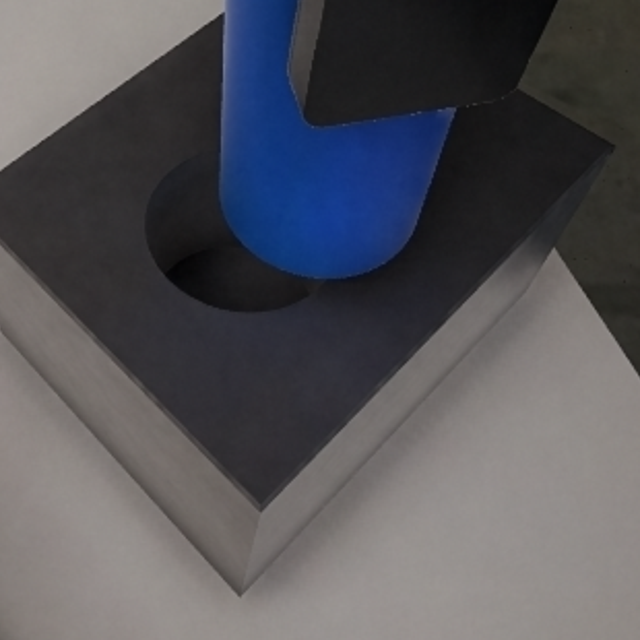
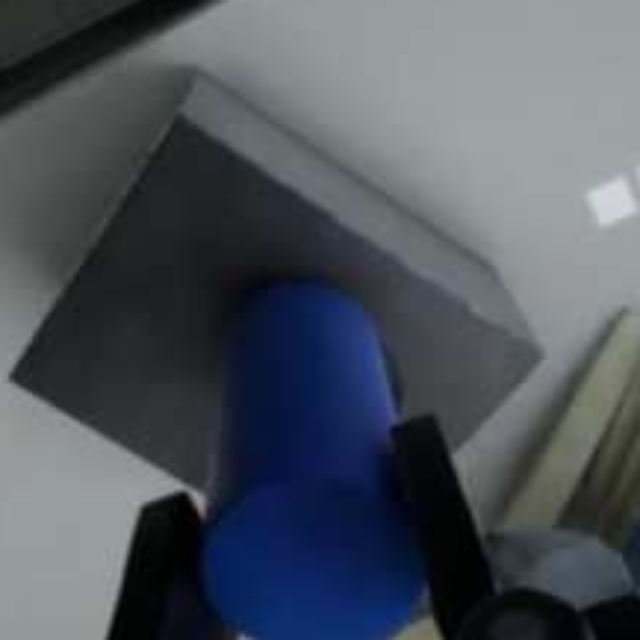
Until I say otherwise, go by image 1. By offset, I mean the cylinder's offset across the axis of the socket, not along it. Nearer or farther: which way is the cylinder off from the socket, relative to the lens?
Farther
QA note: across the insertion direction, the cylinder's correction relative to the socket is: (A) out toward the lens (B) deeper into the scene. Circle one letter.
A
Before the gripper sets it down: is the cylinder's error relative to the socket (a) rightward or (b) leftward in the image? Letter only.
a
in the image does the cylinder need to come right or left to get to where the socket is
left
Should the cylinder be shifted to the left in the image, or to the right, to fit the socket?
It should be shifted to the left.
